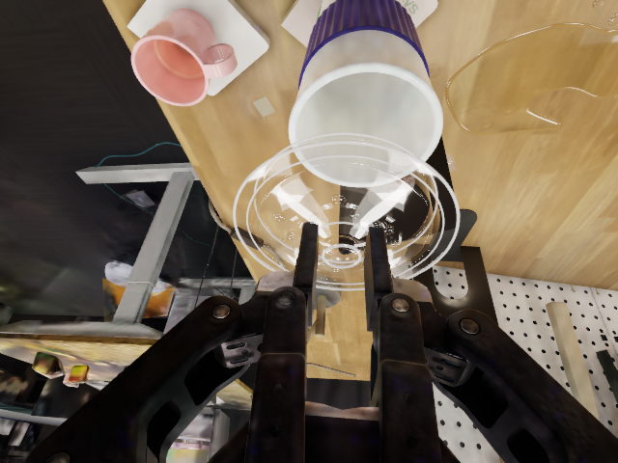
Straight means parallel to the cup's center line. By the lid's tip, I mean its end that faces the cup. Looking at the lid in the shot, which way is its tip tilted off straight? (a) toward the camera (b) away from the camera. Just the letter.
b

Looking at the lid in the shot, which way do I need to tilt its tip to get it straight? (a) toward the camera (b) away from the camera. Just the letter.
a

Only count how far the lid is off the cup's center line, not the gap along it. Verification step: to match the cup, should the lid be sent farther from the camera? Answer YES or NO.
YES

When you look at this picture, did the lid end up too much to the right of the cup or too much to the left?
left

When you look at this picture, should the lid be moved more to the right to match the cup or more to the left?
right
